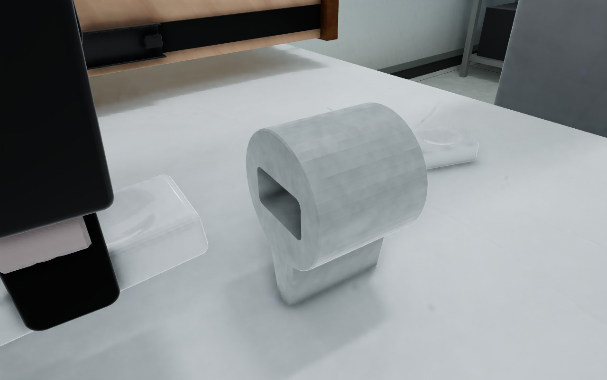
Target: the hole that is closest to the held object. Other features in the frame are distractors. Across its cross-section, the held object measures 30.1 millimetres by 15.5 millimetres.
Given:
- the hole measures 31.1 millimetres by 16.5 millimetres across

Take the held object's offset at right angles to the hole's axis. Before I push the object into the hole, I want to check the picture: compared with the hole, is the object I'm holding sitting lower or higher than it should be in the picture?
higher
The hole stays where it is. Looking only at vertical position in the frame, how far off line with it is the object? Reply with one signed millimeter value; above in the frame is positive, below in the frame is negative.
+7 mm
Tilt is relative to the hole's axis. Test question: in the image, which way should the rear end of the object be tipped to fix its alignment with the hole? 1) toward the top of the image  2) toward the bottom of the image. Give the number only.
1
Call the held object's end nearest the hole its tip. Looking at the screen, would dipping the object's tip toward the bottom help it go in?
Yes
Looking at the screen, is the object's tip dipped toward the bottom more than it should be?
No
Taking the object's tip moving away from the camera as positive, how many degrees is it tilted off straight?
-2°
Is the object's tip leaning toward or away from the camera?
It's leaning toward the camera.
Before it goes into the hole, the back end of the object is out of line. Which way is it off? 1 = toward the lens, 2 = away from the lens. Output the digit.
2
